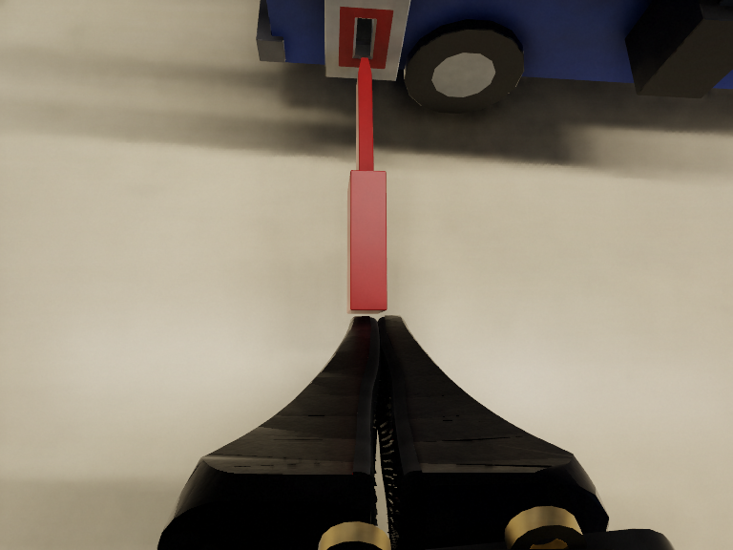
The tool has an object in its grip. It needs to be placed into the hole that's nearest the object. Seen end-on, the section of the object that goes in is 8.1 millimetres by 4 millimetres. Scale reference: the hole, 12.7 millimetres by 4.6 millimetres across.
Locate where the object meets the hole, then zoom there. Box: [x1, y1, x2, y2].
[290, 0, 470, 180]
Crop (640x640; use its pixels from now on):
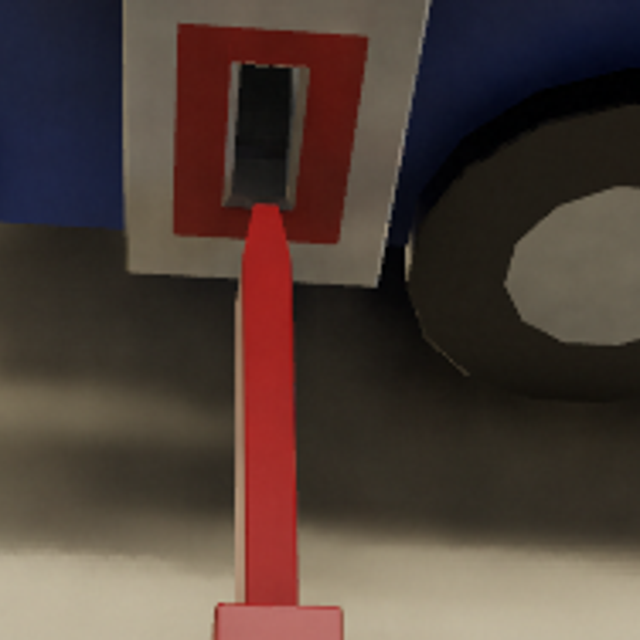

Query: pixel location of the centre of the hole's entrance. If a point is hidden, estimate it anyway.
[264, 140]

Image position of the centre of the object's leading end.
[263, 223]

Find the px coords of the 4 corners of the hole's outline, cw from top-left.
[237, 68], [304, 73], [287, 205], [227, 200]

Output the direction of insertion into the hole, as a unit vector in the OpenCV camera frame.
[0.01, -0.95, 0.32]

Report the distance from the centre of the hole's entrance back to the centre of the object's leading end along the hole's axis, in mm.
3.1 mm

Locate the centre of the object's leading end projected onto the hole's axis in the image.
[263, 172]

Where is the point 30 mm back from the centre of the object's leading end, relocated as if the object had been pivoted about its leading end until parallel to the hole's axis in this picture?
[256, 543]

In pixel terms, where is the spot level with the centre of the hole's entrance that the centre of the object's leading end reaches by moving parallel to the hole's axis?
[263, 192]

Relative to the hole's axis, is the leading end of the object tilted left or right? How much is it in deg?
Left, 1 degree

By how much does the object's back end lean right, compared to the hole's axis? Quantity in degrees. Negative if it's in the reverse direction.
1

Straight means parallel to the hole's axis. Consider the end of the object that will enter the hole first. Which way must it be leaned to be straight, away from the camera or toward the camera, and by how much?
Away from the camera, 11°

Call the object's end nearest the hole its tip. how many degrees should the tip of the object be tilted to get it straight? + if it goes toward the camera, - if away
-11°

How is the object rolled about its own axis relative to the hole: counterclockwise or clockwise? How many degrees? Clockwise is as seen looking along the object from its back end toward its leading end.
0 degrees

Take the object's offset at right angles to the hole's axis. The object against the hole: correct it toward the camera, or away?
toward the camera

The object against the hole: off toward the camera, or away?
away
